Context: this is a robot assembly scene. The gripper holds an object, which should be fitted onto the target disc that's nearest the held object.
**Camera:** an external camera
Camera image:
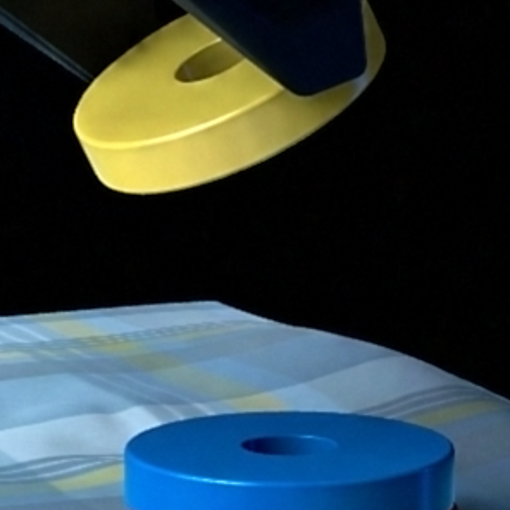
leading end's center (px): [241, 108]
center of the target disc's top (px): [289, 444]
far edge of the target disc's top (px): [288, 409]
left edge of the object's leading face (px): [97, 167]
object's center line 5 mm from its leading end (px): [226, 78]
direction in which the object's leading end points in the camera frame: [0.42, 0.81, 0.41]
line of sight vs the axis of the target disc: 77 degrees
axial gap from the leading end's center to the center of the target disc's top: 42 mm
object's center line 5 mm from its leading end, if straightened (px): [241, 72]
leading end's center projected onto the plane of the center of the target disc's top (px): [242, 396]

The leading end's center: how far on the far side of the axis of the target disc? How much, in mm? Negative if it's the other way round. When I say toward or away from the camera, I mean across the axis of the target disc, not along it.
32

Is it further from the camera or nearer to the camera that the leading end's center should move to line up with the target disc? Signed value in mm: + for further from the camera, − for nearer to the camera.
-32

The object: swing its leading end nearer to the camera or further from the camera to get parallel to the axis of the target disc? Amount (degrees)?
15 degrees nearer

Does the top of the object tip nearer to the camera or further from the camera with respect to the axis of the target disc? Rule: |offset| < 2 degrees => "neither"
nearer
